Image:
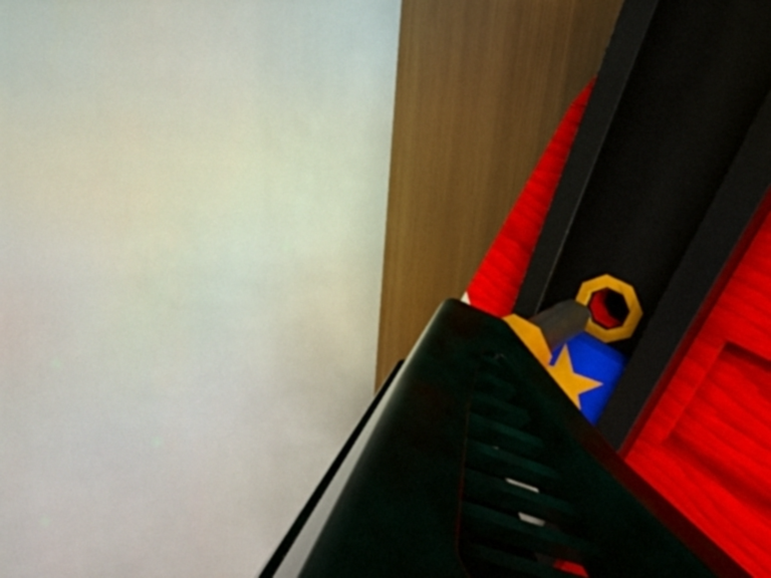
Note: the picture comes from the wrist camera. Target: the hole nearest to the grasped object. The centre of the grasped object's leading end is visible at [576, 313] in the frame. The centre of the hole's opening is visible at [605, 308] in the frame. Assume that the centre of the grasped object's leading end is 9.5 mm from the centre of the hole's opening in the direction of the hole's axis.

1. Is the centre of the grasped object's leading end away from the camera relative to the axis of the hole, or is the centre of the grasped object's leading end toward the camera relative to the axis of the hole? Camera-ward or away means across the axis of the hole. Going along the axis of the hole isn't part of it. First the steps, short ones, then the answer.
Leading end at [576, 313], hole at [605, 308]
Gap along the axis ≈ 9.5 mm
Pushed straight in, it lands at [594, 308]
Its miss has a component of 10.9 px away from the camera
Scale that way ≈ 3.36 px/mm
Offset = 10.9 / 3.36 = 3.2 mm
Answer: away
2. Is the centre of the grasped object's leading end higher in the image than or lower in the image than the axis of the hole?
higher
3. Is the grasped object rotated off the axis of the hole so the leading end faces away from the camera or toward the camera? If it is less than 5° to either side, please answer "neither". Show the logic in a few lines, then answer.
Leading end at [576, 313]
20 mm back along its center line: [539, 336]
If it were straight, that would be at [533, 326]
The difference has a component of 1.9 px toward the camera
At about 3.4 px/mm, that's 1.9 / 3.4 = 0.6 mm
Its tail end leans asin(0.6 / 20) = 2° that way, so its leading end points away from the camera
Answer: neither
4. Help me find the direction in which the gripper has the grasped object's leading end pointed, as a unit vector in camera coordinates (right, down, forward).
[0.73, -0.24, 0.64]
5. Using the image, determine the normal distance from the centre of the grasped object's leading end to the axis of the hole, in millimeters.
3.4 mm
